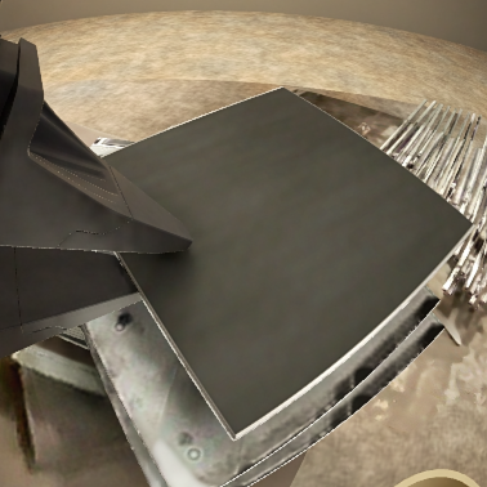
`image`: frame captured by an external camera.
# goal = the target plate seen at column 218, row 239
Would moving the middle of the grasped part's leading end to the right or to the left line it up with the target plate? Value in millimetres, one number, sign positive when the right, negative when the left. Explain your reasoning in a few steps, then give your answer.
Lower end at x=274, y=200, target plate at x=218, y=239
Gap along the axis ≈ 16.8 mm
Pushed straight on, it lands at x=268, y=230
Its miss has a component of 47.6 px to the right
Scale that way ≈ 2.42 px/mm
Offset = 47.6 / 2.42 = 19.7 mm
So: -19.7

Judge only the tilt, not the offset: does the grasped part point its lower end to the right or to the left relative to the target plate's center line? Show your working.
Lower end at x=274, y=200
10 mm back along its center line: x=277, y=181
If it were straight, that would be at x=278, y=180
The difference has a component of 1.0 px to the left
At about 2.69 px/mm, that's 1.0 / 2.69 = 0.4 mm
Its top leans asin(0.4 / 10) = 2° that way, so its lower end points to the right
So: Right

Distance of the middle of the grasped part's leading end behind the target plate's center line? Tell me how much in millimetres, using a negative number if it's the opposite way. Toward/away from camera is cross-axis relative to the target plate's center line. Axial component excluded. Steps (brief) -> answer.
Lower end at x=274, y=200, target plate at x=218, y=239
Gap along the axis ≈ 16.8 mm
Pushed straight on, it lands at x=268, y=230
Its miss has a component of 16.1 px away from the viewer
Scale that way ≈ 1.8 px/mm
Offset = 16.1 / 1.8 = 8.9 mm
So: +8.9

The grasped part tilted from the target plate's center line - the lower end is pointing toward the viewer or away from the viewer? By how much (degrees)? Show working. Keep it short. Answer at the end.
If it were straight, the grasped part would be seen about 49° from end-on
It's seen about 45° from end-on
Its top leans 49 - 45 = 4° toward the viewer, so its lower end points away from the viewer
So: Away, 4°

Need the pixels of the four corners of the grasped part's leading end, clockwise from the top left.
x=71, y=177, x=282, y=91, x=472, y=231, x=233, y=442

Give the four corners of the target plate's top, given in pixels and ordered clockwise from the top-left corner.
x=41, y=227, x=260, y=140, x=395, y=249, x=132, y=422

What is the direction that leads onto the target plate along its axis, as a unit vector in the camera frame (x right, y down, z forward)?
[0.06, 0.70, 0.71]

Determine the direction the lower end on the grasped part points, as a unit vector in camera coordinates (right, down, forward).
[0.11, 0.66, 0.74]

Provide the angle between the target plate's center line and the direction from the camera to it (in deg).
42°

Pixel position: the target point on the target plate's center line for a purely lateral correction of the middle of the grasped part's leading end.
x=221, y=209
